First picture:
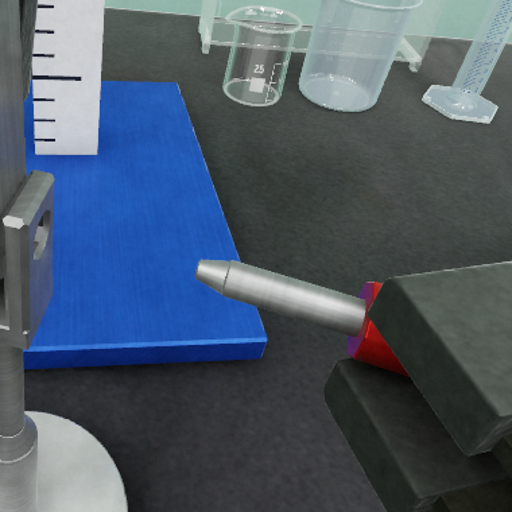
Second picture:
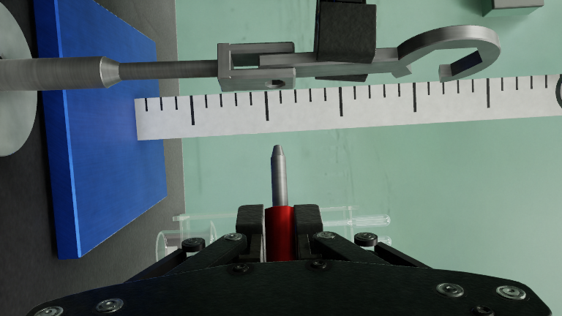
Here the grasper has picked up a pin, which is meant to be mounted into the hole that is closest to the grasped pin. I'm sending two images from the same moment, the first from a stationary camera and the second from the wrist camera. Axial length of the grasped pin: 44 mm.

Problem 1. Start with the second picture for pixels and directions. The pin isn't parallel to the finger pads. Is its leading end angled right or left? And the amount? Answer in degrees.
0°

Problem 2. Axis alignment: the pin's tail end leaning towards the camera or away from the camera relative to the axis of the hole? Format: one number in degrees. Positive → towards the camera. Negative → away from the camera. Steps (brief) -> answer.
If it were straight, the pin would be seen about 74° from end-on
It's seen about 68° from end-on
Its tail end leans 74 - 68 = 6° towards the camera, so its leading end points away from the camera
Final answer: 6
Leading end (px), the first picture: (196, 268)
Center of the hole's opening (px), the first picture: (41, 234)
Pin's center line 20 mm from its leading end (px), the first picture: (345, 314)
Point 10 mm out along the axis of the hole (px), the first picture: (110, 250)
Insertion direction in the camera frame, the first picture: [-0.97, -0.22, 0.10]
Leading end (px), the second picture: (277, 145)
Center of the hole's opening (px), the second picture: (275, 83)
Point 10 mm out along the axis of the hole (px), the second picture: (276, 111)
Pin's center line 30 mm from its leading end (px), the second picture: (281, 235)
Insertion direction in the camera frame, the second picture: [-0.03, -0.97, 0.25]
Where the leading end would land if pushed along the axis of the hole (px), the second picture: (275, 84)
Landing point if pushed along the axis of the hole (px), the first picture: (42, 232)
